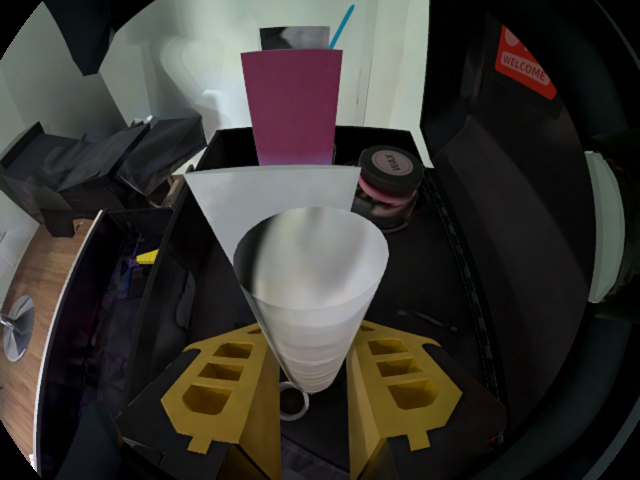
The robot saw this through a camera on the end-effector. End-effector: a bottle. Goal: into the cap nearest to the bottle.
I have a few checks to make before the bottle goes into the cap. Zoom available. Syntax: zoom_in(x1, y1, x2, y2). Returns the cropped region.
zoom_in(260, 310, 400, 450)
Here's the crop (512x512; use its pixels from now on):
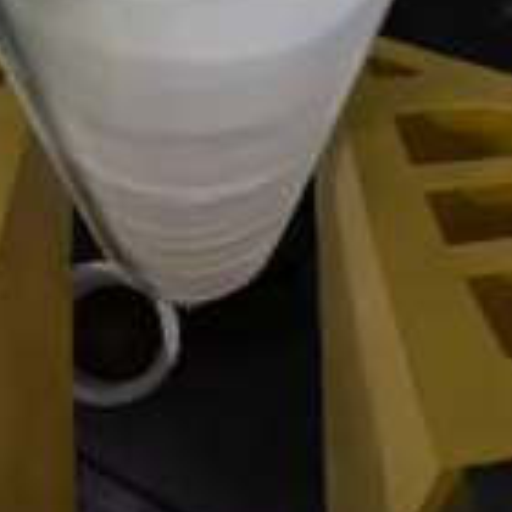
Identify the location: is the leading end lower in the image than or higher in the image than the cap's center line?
Higher
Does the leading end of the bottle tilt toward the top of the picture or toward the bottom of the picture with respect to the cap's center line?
Down
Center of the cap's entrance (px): [102, 333]
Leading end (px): [186, 256]
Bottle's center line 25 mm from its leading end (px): [186, 211]
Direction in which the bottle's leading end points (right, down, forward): [-0.03, 0.72, 0.70]
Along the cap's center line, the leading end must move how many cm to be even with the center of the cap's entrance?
Unclear from nearly end-on: about 0 to 1.3 cm. A look from the side would settle it.
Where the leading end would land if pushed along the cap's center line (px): [186, 258]
